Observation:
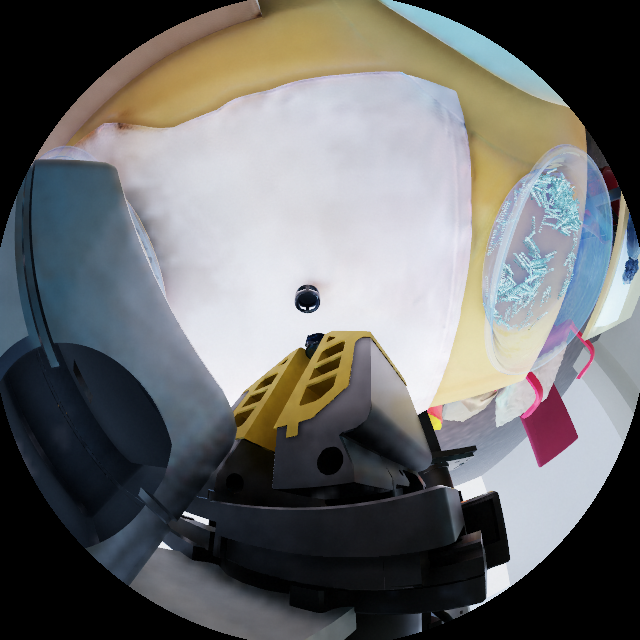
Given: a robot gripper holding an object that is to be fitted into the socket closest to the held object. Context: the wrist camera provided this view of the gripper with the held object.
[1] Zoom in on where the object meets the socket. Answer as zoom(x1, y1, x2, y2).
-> zoom(280, 270, 380, 370)
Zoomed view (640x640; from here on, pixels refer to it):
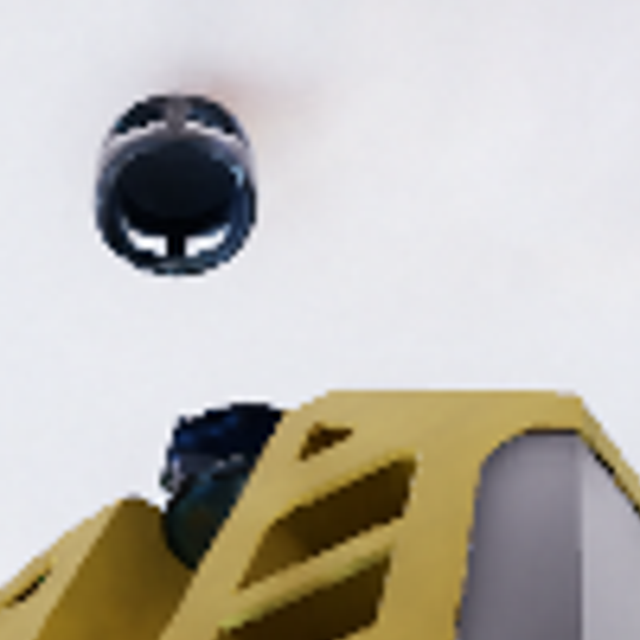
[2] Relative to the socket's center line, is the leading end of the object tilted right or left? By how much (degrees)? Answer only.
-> 1.3 degrees right
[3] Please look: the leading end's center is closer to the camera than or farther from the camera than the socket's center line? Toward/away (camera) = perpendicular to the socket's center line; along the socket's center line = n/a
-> farther
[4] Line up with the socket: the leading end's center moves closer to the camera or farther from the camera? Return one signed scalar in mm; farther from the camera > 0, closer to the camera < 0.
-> -3
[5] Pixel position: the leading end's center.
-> [248, 462]
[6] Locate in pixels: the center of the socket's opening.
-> [175, 210]
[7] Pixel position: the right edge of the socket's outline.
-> [244, 210]
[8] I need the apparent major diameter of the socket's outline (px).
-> 138
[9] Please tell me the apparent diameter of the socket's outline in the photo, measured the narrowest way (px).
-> 118
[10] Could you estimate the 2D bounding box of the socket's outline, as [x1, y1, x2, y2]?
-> [106, 149, 244, 268]
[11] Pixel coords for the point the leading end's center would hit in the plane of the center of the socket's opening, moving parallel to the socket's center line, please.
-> [241, 241]
